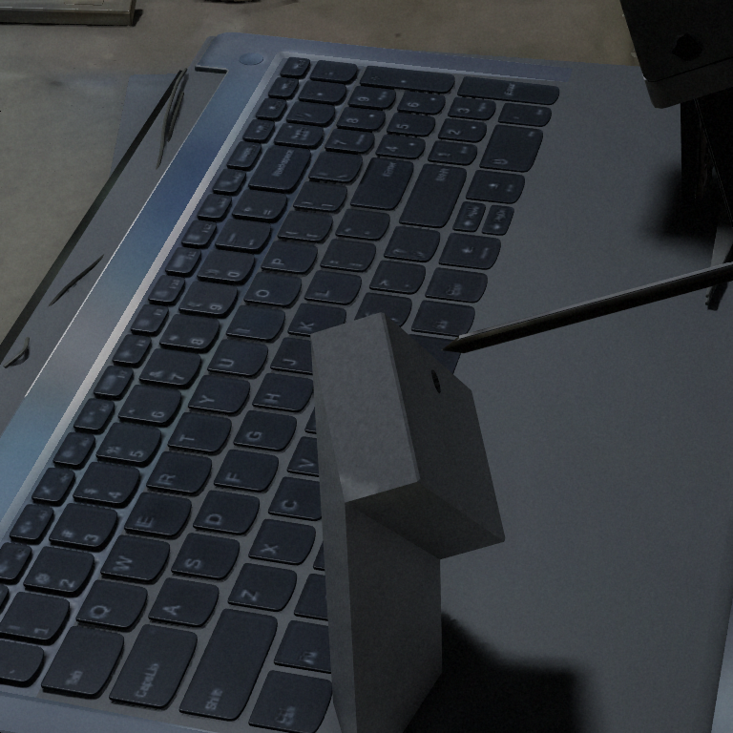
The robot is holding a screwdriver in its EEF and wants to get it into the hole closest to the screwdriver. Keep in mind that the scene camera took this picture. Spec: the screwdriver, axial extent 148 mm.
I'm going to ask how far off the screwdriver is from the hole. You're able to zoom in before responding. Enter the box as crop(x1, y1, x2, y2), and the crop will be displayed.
crop(360, 200, 590, 430)
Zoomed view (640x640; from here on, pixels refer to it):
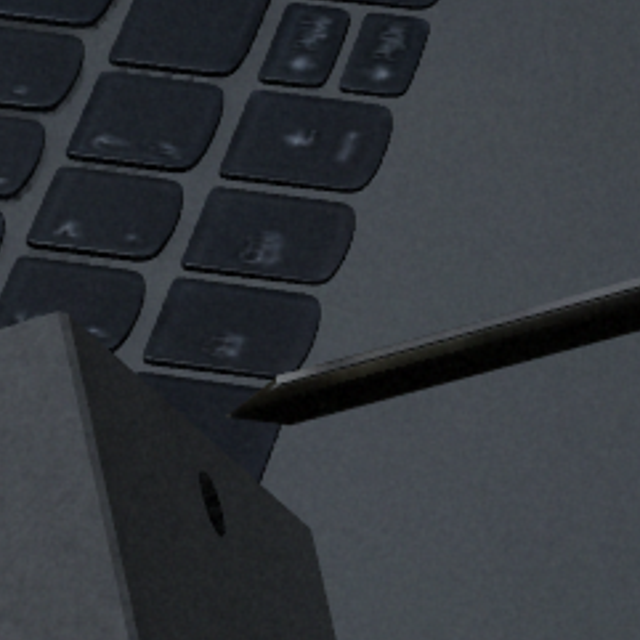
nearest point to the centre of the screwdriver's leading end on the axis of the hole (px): [258, 487]
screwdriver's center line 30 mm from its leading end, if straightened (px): [571, 312]
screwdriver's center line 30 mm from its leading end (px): [578, 322]
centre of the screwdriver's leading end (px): [224, 417]

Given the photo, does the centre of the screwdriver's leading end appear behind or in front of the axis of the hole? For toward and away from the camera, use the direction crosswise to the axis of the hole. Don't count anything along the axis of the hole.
in front

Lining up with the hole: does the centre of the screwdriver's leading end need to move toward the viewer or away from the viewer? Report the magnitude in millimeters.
away, 5 mm

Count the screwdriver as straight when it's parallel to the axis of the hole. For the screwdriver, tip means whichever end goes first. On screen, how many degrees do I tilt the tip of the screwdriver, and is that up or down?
2°, down
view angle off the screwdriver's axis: 85°
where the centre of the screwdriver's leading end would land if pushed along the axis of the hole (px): [177, 431]

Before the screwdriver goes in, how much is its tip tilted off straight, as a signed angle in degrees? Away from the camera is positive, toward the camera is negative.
-7°

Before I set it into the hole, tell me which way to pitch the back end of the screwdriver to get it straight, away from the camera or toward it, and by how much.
Toward the camera by 7°
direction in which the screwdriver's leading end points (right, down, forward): [-0.96, 0.26, 0.13]
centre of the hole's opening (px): [211, 501]
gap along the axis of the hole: 4 mm
